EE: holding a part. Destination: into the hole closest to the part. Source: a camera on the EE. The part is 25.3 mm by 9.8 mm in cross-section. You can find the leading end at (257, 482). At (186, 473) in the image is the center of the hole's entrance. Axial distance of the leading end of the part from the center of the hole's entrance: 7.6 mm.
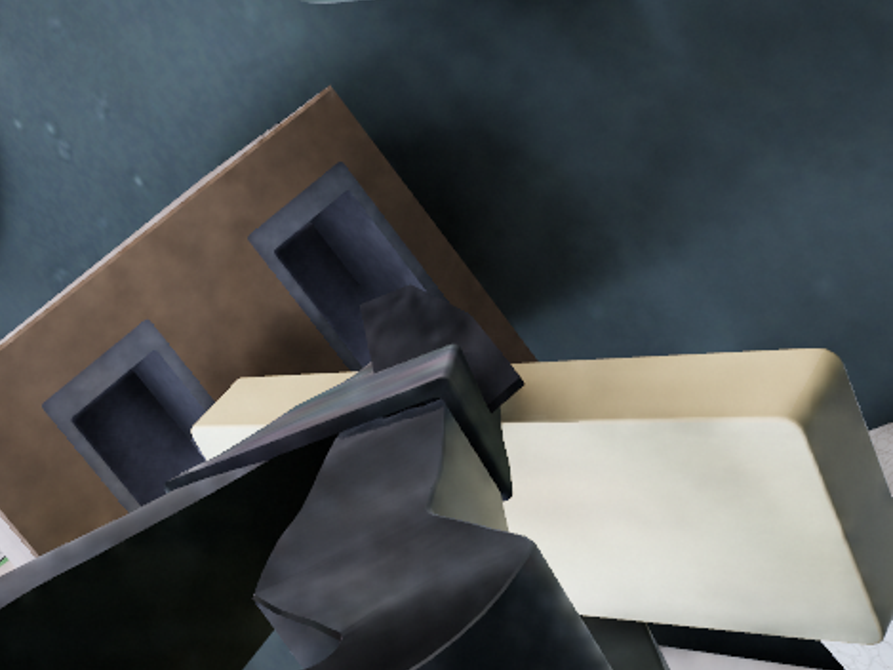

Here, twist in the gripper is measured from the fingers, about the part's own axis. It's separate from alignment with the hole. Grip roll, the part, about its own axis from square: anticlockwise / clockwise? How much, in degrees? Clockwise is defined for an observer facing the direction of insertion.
1° clockwise

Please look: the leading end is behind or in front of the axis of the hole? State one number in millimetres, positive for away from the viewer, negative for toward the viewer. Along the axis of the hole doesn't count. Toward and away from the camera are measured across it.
7

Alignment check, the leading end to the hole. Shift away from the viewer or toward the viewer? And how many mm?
7 mm toward

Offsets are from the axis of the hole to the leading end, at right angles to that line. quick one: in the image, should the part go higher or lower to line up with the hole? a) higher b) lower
a

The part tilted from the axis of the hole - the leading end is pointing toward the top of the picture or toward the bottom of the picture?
up

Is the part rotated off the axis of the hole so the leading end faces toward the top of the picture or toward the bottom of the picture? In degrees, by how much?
2° up

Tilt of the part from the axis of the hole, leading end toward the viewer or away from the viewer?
toward

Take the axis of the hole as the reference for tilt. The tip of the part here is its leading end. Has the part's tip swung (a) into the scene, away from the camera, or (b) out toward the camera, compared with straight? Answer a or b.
b

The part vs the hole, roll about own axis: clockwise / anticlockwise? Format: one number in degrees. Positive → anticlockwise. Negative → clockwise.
0

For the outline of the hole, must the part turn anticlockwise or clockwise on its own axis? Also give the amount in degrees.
0°

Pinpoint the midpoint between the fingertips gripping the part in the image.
(502, 493)

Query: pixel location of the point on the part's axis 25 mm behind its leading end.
(411, 486)

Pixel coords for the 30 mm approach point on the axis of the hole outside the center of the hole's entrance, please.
(259, 471)

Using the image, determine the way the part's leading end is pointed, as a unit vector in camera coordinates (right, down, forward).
[-0.70, 0.05, 0.72]

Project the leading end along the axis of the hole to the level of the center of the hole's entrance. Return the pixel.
(239, 482)
